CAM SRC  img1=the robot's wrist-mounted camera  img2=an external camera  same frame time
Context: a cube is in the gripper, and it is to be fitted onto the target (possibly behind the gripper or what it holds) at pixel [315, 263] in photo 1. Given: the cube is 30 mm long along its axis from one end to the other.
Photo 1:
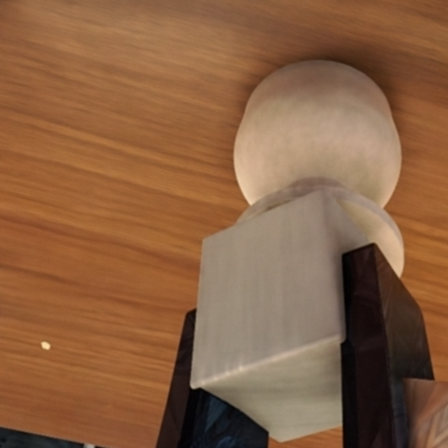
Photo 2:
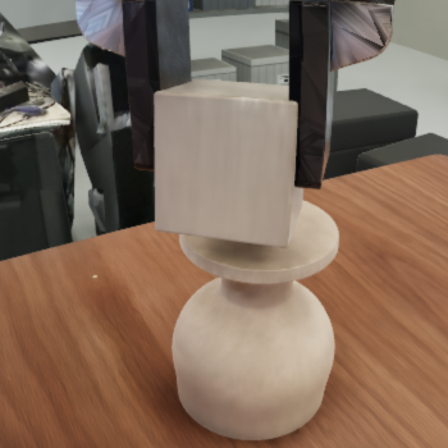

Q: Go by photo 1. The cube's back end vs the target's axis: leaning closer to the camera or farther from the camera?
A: farther
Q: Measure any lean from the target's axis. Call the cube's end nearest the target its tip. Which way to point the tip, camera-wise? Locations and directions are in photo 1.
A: Away from the camera.
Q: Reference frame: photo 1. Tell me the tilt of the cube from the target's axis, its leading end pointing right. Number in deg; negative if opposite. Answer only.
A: -4
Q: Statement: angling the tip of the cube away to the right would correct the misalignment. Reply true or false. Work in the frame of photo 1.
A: true
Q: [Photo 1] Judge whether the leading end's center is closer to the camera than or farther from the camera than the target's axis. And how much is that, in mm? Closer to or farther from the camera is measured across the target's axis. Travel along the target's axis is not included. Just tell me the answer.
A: 14 mm closer
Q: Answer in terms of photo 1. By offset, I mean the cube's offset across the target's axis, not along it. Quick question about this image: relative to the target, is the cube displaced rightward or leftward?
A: It's displaced leftward.
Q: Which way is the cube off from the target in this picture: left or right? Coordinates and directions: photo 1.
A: left
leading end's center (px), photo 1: (297, 249)
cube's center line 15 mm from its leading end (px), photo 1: (300, 317)
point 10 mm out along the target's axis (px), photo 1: (314, 299)
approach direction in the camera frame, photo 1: [0.04, -0.51, 0.86]
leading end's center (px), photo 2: (234, 218)
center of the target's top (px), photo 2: (259, 225)
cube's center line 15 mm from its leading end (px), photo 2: (237, 154)
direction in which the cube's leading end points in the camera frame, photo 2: [-0.01, 0.91, 0.41]
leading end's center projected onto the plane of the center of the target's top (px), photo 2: (233, 251)
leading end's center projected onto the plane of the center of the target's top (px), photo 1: (299, 219)
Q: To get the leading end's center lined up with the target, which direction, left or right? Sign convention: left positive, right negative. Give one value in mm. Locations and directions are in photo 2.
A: -6
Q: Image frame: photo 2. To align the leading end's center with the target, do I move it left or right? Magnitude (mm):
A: 6 mm right
